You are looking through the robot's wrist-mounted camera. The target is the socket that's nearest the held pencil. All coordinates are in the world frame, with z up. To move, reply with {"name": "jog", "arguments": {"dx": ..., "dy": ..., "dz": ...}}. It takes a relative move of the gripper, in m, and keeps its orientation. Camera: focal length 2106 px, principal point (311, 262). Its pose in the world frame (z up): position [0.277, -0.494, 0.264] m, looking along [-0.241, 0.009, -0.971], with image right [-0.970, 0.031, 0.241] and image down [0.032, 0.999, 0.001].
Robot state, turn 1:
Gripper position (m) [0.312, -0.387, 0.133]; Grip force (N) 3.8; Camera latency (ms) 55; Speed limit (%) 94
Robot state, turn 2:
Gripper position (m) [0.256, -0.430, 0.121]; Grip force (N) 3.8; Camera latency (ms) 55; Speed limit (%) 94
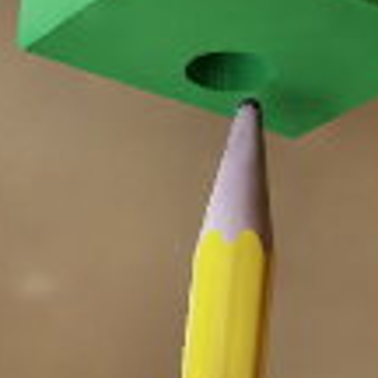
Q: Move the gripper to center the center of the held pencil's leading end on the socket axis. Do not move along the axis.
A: {"name": "jog", "arguments": {"dx": 0.002, "dy": -0.001, "dz": 0.001}}
